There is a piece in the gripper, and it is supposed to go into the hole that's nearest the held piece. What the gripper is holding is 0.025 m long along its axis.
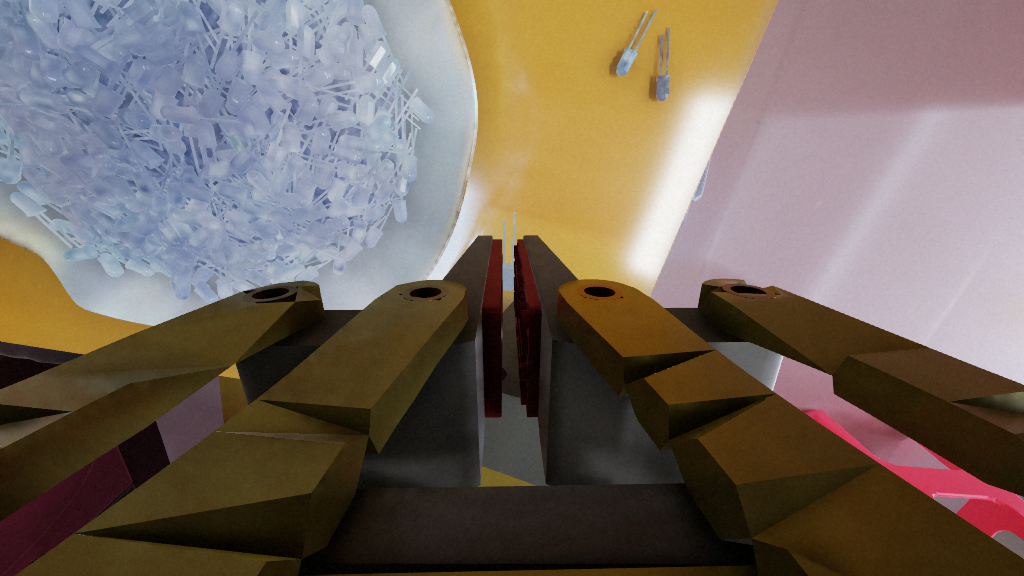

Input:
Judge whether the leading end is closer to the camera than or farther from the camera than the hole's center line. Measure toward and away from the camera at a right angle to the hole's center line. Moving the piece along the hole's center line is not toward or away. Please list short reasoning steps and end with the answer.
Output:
Leading end at (507, 290), hole at (494, 374)
Gap along the axis ≈ 29.5 mm
Pushed straight in, it lands at (505, 366)
Its miss has a component of 8.0 px farther from the camera
Scale that way ≈ 1.74 px/mm
Offset = 8.0 / 1.74 = 4.6 mm
Final answer: Farther
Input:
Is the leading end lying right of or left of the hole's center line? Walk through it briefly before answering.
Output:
Leading end at (507, 290), hole at (494, 374)
Gap along the axis ≈ 29.5 mm
Pushed straight in, it lands at (505, 366)
Its miss has a component of 11.8 px right
Scale that way ≈ 2.85 px/mm
Offset = 11.8 / 2.85 = 4.1 mm
Final answer: Right
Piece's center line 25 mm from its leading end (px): (509, 213)
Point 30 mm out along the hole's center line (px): (494, 294)
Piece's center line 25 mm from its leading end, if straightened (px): (508, 212)
